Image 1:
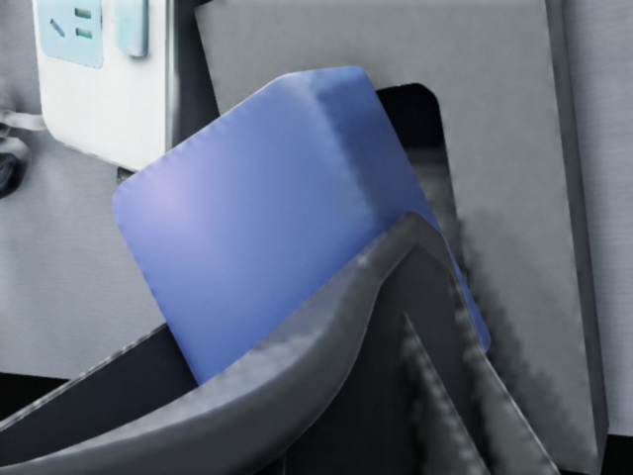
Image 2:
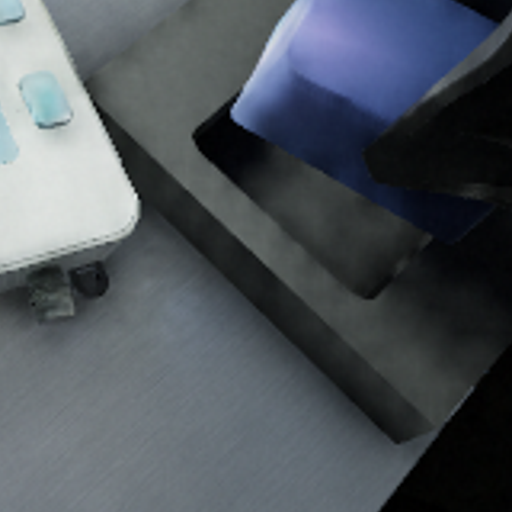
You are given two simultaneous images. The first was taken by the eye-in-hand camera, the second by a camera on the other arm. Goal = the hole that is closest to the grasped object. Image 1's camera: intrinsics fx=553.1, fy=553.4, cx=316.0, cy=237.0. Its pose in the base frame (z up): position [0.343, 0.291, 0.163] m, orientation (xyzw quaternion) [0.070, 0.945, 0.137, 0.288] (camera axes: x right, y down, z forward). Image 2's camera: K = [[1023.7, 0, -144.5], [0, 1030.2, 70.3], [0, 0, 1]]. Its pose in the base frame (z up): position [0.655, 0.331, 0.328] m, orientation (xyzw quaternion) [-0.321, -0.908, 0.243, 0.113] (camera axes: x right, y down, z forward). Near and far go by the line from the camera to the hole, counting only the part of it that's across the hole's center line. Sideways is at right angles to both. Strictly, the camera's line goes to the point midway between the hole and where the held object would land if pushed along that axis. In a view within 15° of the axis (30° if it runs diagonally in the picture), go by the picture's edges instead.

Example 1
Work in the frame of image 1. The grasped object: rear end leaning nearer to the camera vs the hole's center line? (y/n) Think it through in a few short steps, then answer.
If it were straight, the grasped object would be seen about 36° from end-on
It's seen about 31° from end-on
Its rear end leans 36 - 31 = 5° nearer to the camera, so its leading end points further from the camera
Final answer: yes
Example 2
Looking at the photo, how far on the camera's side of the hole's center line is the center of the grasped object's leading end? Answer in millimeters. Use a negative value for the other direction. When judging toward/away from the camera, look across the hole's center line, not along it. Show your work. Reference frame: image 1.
Image 1: leading end at (334, 244), hole at (360, 227)
Image 2: leading end at (363, 121), hole at (326, 167)
Let g be the gap along the axis, d the offset away from image 1's camera, and s the offset downward in image 1
s ≈ 0.1 mm
In image 1 it looks 7.9 mm out along the axis: 0.54 g + 0.84 d = 7.9
In image 2 it looks 18.1 mm out along the axis: 0.6 g - 0.74 d + 0.31 s = 18.1
Solving: g = 23.3 mm, d = -5.6 mm
Final answer: 5.6
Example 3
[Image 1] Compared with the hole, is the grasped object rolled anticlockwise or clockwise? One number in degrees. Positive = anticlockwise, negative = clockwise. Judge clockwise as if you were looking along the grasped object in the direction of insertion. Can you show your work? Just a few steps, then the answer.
Across its leading end, its midline runs from (270, 112) to (395, 372)
Matched to the hole, that would run from (303, 98) to (361, 375)
So it's rolled about 16° anticlockwise
Final answer: 16
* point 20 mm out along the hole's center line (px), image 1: (325, 249)
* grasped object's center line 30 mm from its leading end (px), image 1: (274, 285)
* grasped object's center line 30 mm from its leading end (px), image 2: (415, 67)
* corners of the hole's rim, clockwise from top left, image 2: (184, 137), (292, 45), (471, 197), (366, 307)
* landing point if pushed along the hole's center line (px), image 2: (330, 154)
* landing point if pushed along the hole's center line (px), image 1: (374, 219)
